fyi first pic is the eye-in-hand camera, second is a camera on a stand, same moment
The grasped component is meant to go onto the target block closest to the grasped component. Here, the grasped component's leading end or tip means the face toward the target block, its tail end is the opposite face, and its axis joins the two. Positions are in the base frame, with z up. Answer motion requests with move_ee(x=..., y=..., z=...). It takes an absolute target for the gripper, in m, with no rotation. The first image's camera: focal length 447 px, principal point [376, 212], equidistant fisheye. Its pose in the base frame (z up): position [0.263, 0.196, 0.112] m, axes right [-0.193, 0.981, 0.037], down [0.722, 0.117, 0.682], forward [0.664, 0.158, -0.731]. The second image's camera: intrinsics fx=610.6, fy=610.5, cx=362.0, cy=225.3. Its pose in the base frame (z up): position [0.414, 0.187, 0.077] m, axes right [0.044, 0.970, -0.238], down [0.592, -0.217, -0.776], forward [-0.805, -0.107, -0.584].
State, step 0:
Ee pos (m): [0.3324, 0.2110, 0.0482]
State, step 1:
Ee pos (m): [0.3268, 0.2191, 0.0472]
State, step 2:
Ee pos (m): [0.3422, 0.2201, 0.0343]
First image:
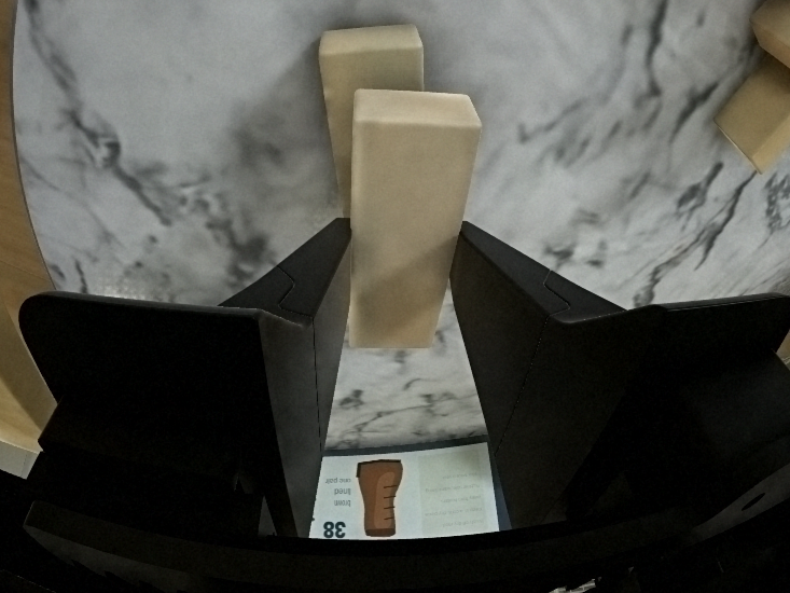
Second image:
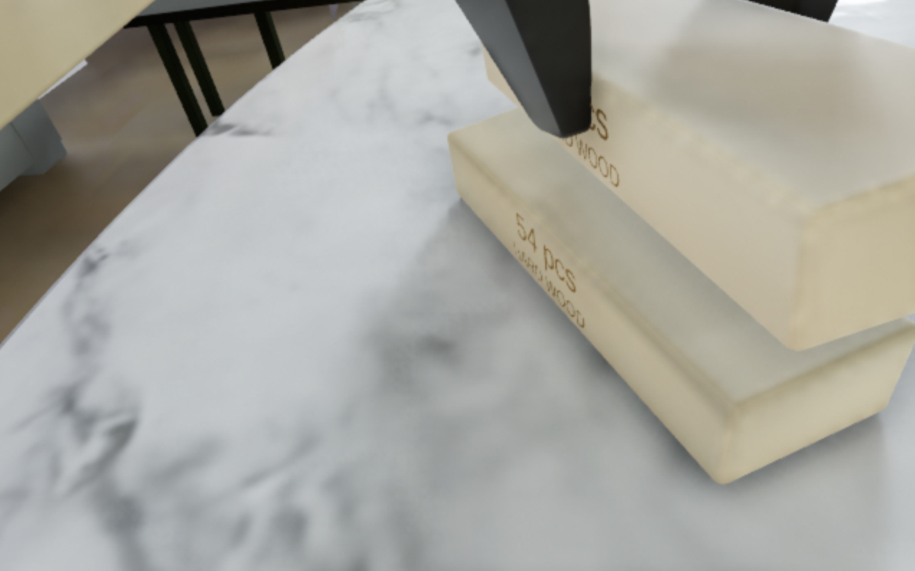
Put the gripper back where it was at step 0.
move_ee(x=0.3324, y=0.2110, z=0.0482)
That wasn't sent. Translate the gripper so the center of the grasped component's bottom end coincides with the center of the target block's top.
move_ee(x=0.3369, y=0.2148, z=0.0219)
